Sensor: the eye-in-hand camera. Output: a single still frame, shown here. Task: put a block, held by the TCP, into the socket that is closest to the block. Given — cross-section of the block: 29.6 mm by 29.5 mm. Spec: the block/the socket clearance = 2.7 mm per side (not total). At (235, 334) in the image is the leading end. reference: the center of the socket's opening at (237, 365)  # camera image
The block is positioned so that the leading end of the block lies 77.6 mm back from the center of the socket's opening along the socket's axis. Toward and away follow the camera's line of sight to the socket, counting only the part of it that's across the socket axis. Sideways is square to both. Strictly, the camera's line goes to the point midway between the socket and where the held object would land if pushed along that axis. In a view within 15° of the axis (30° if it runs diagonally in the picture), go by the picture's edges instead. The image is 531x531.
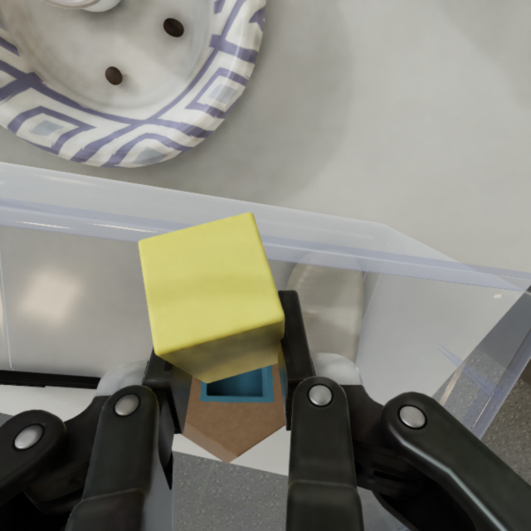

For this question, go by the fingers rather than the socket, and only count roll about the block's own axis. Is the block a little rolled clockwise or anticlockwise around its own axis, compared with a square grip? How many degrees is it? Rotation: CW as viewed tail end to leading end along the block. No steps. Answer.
13 degrees anticlockwise
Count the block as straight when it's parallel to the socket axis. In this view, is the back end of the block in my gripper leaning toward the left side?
Yes
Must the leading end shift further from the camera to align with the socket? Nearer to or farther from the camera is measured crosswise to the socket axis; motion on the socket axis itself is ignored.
yes
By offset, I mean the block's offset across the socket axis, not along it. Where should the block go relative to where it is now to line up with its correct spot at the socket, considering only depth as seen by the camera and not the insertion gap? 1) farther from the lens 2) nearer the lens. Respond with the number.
1
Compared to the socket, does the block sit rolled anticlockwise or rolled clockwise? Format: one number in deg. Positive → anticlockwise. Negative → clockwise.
+14
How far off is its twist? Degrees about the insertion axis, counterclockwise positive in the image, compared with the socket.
+14
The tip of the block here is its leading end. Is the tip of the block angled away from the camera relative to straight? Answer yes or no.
yes
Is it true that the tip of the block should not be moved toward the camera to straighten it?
No
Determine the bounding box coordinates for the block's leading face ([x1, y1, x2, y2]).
[190, 289, 283, 384]
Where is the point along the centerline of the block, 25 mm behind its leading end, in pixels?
(227, 317)
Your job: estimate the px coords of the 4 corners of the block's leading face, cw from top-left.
(190, 309), (262, 289), (283, 362), (205, 384)
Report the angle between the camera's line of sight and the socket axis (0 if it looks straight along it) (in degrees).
21
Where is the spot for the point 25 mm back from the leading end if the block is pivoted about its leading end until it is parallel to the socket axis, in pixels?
(248, 305)
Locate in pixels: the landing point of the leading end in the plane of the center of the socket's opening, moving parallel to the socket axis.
(211, 388)
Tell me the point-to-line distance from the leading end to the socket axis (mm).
20.1
